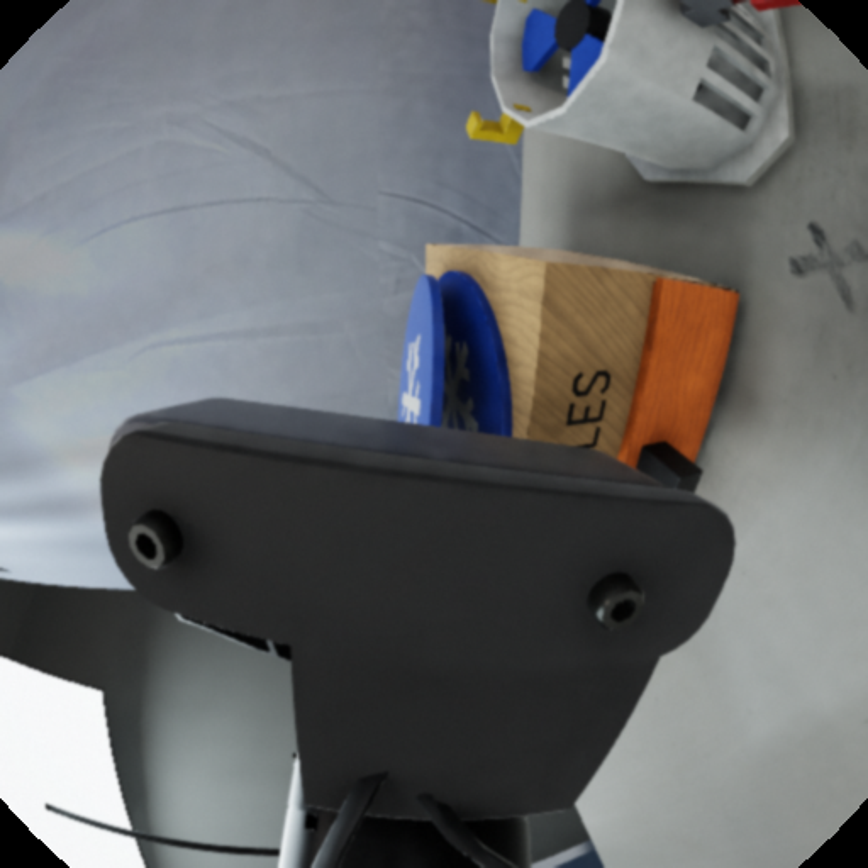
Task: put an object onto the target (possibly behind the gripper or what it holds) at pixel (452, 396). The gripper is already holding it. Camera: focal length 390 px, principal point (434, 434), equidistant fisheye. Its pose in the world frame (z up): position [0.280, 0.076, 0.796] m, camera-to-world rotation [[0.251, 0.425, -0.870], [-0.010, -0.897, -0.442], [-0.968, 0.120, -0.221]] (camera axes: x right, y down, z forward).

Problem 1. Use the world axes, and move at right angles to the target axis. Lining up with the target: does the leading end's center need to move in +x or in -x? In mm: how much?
Hard to tell from this view: probably between 9 mm -x and 1 mm +x. I'd look again from closer, or from another side.

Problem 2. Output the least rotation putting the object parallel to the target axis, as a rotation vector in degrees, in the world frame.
[8, 6, 0]

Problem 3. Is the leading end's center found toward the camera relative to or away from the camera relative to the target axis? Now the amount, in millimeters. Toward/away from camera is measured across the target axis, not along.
Can't tell exactly from this view: probably between 11 mm toward and 5 mm away. A closer look or another angle would help.

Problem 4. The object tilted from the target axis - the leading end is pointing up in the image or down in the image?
down

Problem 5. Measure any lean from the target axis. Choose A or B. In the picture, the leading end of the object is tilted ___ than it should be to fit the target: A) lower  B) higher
A

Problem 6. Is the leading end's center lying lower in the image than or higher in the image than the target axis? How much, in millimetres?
2 mm lower

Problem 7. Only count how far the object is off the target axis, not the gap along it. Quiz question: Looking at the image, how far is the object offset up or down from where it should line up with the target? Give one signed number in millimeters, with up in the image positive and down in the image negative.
-2 mm

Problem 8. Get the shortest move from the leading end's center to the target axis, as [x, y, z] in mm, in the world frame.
[-1.1, 1.6, 0.0]

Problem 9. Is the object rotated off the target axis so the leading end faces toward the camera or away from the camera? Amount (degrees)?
3 degrees toward

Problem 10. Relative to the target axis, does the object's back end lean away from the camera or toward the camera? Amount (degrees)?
3 degrees away
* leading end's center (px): (417, 402)
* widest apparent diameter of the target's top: 249 px
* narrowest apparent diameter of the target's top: 75 px
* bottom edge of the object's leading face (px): (410, 525)
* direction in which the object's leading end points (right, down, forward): [0.98, 0.05, 0.18]
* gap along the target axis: 21 mm
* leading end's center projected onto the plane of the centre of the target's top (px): (452, 399)
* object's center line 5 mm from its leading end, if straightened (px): (409, 403)
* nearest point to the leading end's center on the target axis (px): (417, 399)
